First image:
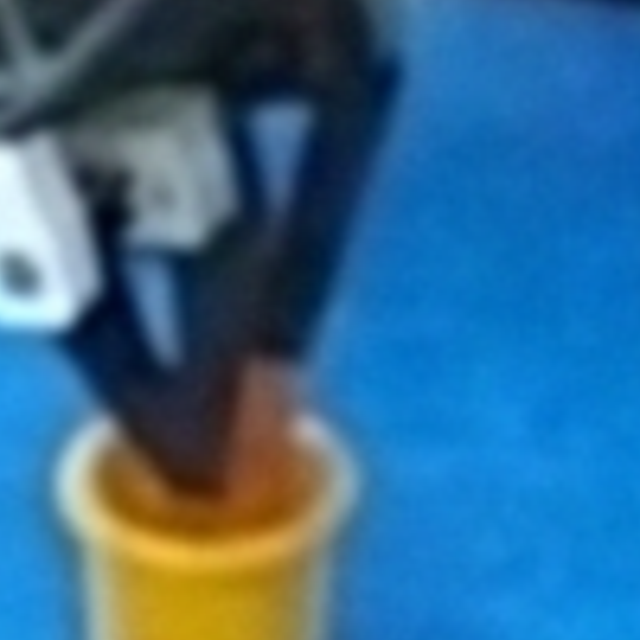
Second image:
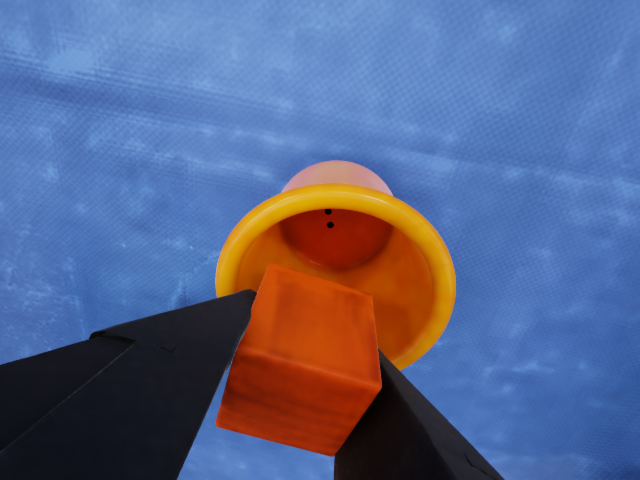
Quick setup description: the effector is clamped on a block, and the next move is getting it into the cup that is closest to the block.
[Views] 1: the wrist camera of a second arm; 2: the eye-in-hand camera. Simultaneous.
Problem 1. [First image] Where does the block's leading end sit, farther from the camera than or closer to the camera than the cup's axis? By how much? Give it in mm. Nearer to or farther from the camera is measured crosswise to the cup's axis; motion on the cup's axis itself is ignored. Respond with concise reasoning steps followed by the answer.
The first image: leading end at (222, 487), cup at (208, 473)
The second image: leading end at (306, 314), cup at (334, 303)
Let g be the gap along the axis, d the offset away from the first image's camera, and s the offset to the right in the first image
s ≈ 2.9 mm
In the first image it looks -3.0 mm out along the axis: 0.8 g + 0.6 d = -3.0
In the second image it looks -6.7 mm across the axis (right is positive): 1.0 d - 0.02 s = -6.7
Solving: g = 1.2 mm, d = -6.6 mm
So: 6.6 mm closer

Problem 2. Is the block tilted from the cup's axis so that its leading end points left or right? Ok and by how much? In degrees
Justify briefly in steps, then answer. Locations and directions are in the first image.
Leading end at (222, 487)
10 mm back along its center line: (225, 449)
If it were straight, that would be at (222, 449)
The difference has a component of 3.1 px right
At about 4.87 px/mm, that's 3.1 / 4.87 = 0.6 mm
Its rear end leans asin(0.6 / 10) = 3° that way, so its leading end points left
So: 3° left

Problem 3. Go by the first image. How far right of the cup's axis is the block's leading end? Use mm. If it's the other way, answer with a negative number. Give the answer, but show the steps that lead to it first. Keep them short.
Leading end at (222, 487), cup at (208, 473)
Gap along the axis ≈ 1.2 mm
Pushed straight in, it lands at (222, 492)
Its miss has a component of 14.1 px right
Scale that way ≈ 4.78 px/mm
Offset = 14.1 / 4.78 = 2.9 mm
So: 2.9
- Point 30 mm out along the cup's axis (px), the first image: (207, 355)
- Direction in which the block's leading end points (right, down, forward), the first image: [-0.12, 0.79, 0.60]
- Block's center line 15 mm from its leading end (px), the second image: (298, 363)
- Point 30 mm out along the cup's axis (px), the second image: (327, 416)
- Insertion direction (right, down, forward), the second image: [0.08, -0.43, 0.90]
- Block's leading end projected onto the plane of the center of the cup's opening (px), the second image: (307, 311)

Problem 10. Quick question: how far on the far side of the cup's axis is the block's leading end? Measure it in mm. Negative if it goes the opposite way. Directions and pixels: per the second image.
3.3

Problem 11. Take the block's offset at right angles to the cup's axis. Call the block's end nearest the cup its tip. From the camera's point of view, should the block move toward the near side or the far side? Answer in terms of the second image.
Toward the near side.
